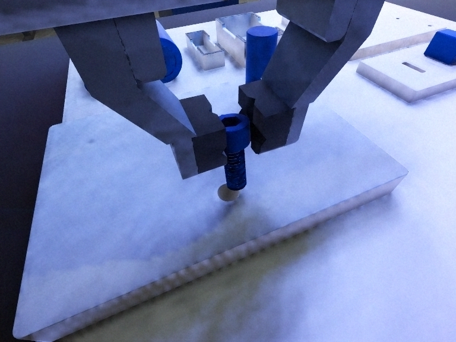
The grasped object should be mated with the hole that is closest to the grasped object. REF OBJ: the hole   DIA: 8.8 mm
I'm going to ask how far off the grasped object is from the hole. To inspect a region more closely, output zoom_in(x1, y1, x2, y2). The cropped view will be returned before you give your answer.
zoom_in(180, 130, 280, 230)
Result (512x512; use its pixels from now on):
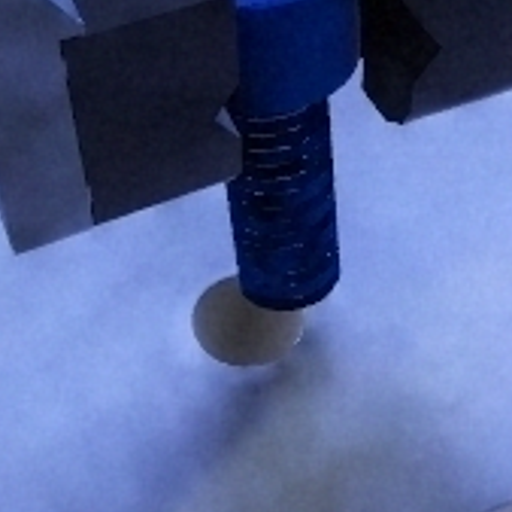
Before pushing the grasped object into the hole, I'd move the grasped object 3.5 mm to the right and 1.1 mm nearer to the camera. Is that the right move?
No. That move goes the wrong way. Tilt the grasped object's rear end 3.2 degrees to the right and 9.6 degrees nearer to the camera, pivoting on its lower end. Shift the grasped object 3.5 mm to the left and 1.1 mm nearer to the camera. Then slide it straight in.
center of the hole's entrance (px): [247, 318]
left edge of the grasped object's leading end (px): [238, 283]
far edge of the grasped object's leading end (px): [288, 244]
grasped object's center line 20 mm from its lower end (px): [267, 63]
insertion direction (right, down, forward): [0.04, 0.65, 0.76]
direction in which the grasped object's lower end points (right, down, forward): [0.10, 0.76, 0.64]
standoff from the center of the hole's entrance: 3.5 mm
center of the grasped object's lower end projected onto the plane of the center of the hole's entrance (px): [290, 305]
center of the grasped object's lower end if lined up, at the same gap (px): [246, 291]
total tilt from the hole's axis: 10.1 degrees
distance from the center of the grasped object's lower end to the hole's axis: 3.6 mm
